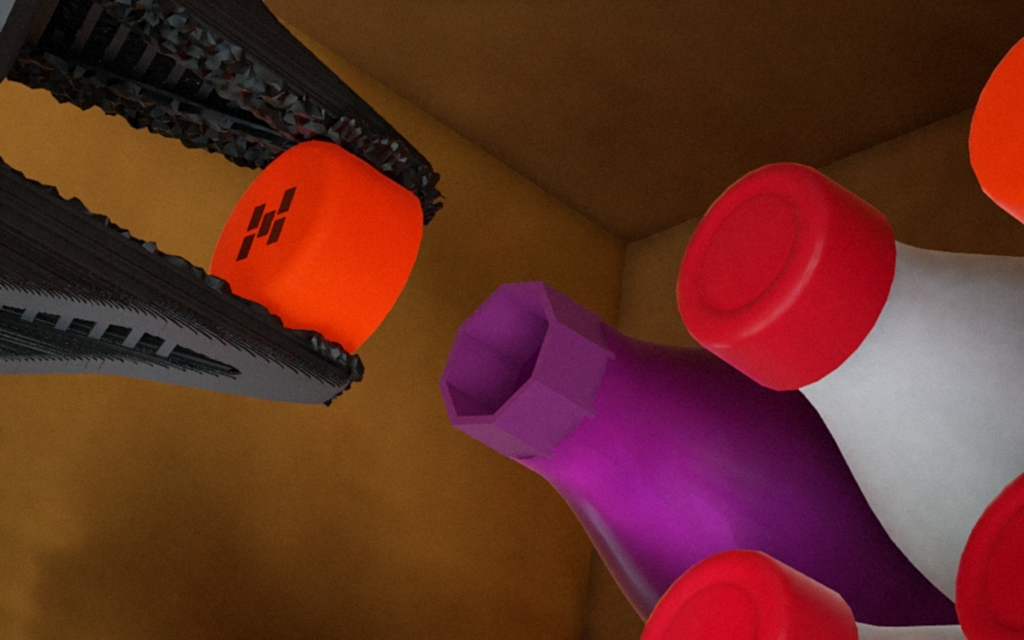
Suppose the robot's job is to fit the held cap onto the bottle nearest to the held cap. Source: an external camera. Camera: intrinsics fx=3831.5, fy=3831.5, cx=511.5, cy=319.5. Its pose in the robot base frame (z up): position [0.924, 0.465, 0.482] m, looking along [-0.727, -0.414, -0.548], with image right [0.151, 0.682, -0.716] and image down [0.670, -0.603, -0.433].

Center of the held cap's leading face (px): (353, 279)
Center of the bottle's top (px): (496, 353)
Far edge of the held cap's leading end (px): (313, 255)
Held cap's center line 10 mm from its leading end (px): (299, 245)
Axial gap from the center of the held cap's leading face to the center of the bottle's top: 29.4 mm
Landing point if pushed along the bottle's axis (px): (501, 367)
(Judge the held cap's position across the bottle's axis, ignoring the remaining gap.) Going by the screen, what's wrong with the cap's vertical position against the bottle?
It's low
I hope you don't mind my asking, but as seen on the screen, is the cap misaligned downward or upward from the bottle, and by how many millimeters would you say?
Downward, 1.5 mm
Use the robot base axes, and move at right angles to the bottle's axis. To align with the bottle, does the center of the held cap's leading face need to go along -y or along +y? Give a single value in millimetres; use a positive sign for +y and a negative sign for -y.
-0.2
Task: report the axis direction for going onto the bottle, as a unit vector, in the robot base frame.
[0.00, 0.00, -1.00]
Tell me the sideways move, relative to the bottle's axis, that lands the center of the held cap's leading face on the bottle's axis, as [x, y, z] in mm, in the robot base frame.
[-3.3, -0.2, 0.0]
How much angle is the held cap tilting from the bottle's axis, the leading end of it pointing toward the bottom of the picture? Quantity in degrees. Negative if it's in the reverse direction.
1
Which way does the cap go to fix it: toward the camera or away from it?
Away from the camera, 2.9 mm.
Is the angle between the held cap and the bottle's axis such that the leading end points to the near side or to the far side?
Near side
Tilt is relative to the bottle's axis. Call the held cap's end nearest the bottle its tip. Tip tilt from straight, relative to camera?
5° toward the camera.
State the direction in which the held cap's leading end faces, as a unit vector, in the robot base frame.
[0.09, 0.02, -1.00]
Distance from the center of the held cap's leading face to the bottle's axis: 3.3 mm
